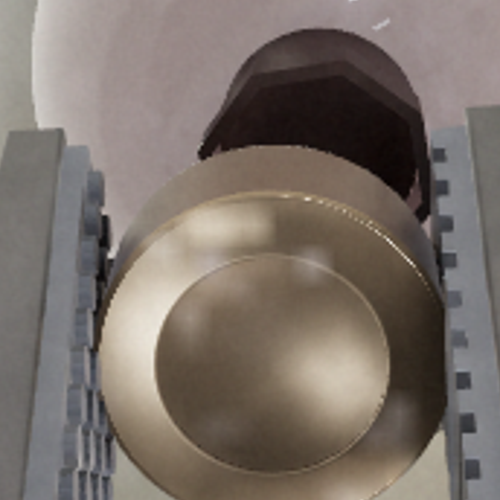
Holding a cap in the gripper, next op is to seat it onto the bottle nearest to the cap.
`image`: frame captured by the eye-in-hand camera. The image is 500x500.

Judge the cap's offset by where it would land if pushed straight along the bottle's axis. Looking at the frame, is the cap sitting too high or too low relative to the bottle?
Too low
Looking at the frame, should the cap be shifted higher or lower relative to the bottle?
Higher
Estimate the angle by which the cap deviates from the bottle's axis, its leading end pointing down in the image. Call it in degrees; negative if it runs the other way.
-4
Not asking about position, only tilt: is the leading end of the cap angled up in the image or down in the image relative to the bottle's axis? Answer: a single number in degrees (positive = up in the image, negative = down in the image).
4
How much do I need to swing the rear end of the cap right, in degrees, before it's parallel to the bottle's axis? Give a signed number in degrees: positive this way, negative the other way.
-1
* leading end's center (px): [276, 303]
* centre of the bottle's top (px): [316, 178]
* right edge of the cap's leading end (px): [443, 303]
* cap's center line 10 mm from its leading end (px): [273, 346]
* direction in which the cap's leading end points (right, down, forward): [0.01, -0.29, 0.96]
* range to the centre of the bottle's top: 18.9 cm
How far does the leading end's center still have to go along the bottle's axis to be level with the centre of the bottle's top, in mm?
Unclear when looking along the axis: probably 11 to 31 mm. A side view would settle it.
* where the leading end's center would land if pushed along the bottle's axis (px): [284, 239]
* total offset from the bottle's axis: 7.0 mm
